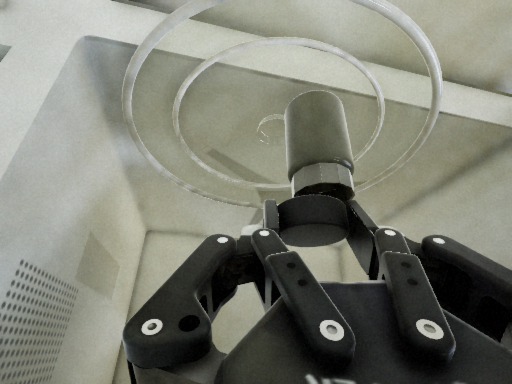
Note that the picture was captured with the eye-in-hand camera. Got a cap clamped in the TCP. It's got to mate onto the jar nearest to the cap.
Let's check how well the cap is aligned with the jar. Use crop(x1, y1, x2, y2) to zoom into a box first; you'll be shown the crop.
crop(220, 110, 400, 290)
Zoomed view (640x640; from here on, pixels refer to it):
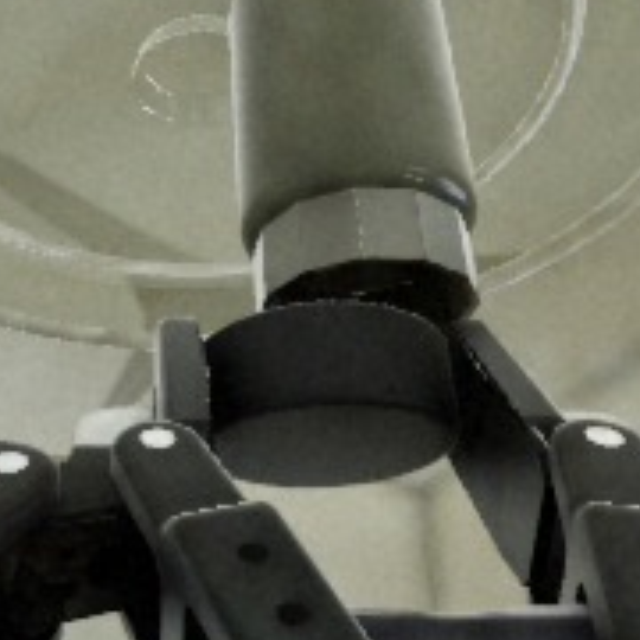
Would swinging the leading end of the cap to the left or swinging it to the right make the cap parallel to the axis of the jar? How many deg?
0°
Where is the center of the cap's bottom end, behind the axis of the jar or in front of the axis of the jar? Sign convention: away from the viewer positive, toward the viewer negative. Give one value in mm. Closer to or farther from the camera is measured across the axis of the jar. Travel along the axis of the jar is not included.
1.8
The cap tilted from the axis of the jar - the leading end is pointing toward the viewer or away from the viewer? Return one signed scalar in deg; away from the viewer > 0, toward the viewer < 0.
-1
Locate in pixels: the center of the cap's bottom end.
(316, 355)
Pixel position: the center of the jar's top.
(366, 313)
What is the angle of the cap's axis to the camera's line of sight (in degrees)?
65°
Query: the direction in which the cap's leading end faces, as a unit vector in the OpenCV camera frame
[0.01, -0.88, 0.48]
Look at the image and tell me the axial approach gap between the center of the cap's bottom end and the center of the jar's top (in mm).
6.3 mm
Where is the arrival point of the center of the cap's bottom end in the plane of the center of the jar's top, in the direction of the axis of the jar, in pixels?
(313, 322)
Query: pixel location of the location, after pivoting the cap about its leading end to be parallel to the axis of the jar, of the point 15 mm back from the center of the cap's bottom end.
(323, 438)
